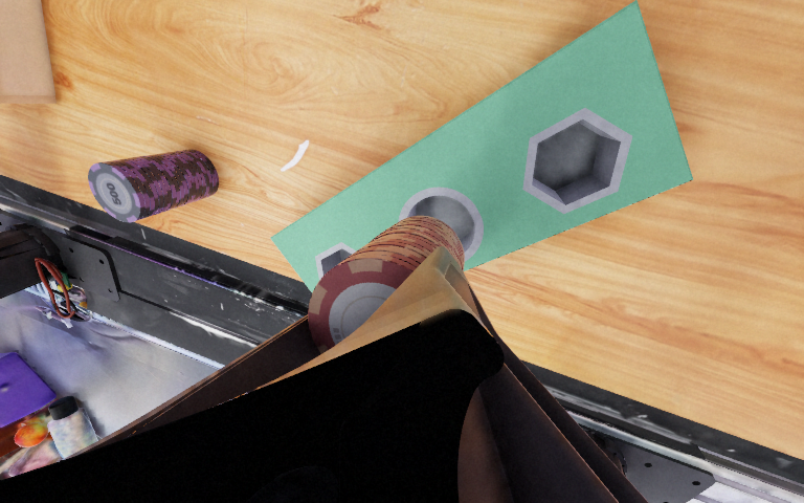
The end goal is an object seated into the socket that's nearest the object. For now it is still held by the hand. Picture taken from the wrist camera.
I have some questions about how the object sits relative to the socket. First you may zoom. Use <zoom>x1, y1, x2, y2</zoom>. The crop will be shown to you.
<zoom>330, 140, 520, 330</zoom>
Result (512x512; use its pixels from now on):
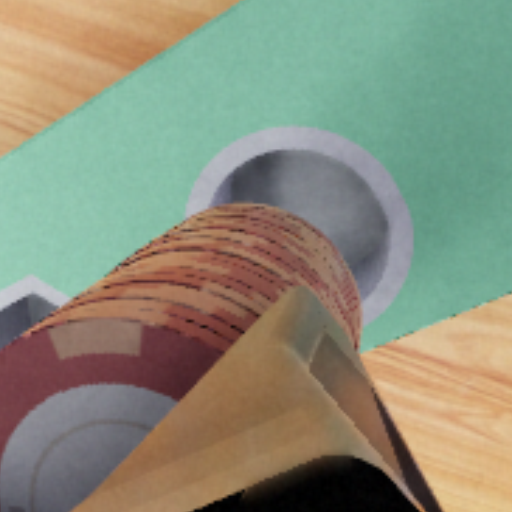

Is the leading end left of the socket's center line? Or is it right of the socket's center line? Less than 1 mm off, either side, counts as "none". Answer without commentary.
left

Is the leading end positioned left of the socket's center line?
yes

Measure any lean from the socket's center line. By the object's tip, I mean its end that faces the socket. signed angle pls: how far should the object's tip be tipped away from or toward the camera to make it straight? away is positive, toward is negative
-9.7°

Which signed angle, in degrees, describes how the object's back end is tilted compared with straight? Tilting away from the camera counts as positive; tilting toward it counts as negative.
-9.7°

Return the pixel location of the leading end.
[246, 316]

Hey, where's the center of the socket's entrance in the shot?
[294, 241]

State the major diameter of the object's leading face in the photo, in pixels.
228

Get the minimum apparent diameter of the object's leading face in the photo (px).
214

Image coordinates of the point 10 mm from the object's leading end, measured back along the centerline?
[235, 334]

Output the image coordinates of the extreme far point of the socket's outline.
[263, 317]

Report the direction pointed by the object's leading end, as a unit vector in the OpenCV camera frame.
[0.24, -0.27, 0.93]

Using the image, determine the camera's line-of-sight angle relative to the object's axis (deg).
19.7

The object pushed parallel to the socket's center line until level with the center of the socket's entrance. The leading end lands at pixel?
[282, 231]

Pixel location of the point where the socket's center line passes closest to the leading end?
[261, 327]
